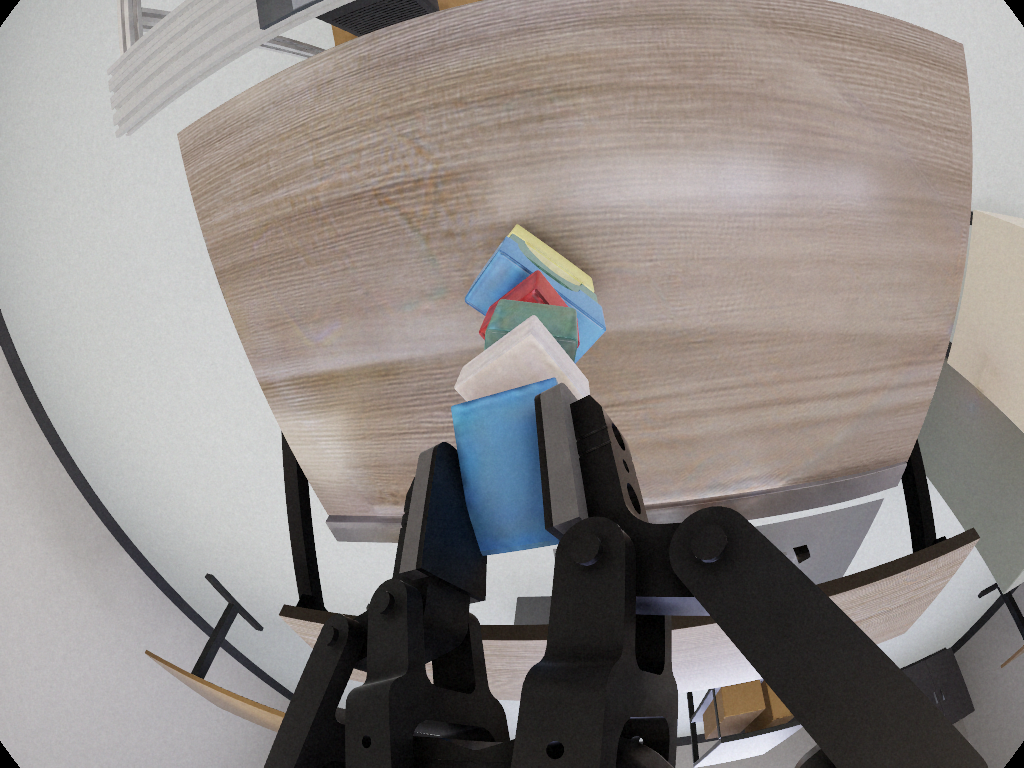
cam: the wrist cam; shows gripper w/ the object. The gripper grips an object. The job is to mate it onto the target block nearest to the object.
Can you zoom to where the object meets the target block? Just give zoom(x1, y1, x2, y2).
zoom(360, 250, 640, 530)
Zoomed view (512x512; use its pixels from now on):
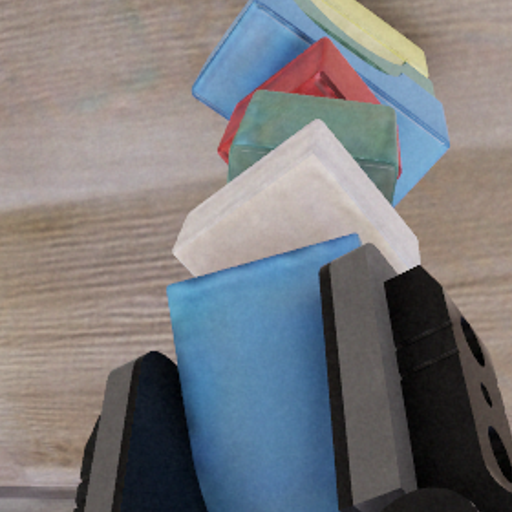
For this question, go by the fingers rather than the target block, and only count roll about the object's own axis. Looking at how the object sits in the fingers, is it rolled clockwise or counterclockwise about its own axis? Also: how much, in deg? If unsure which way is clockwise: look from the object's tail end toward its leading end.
13° clockwise
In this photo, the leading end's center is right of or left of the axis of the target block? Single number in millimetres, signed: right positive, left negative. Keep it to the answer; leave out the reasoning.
1.4
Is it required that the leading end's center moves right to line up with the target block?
no
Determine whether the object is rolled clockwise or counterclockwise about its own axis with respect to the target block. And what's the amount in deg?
19° clockwise
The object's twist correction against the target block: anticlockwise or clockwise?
The twist correction is anticlockwise.
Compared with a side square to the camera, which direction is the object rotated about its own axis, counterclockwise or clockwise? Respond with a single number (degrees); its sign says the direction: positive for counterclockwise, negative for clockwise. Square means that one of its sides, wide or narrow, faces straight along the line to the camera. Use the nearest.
27
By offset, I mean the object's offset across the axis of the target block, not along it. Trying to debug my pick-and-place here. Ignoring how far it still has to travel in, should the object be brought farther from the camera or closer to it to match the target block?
Closer
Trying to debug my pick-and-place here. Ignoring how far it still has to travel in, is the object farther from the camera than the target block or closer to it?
Farther
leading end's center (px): (294, 334)
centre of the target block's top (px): (295, 268)
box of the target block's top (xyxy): [166, 149, 425, 368]
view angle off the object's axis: 37°
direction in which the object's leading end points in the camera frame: [0.10, -0.51, 0.86]
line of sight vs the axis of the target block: 33°
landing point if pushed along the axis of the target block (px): (301, 285)
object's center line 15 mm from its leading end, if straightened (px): (284, 401)
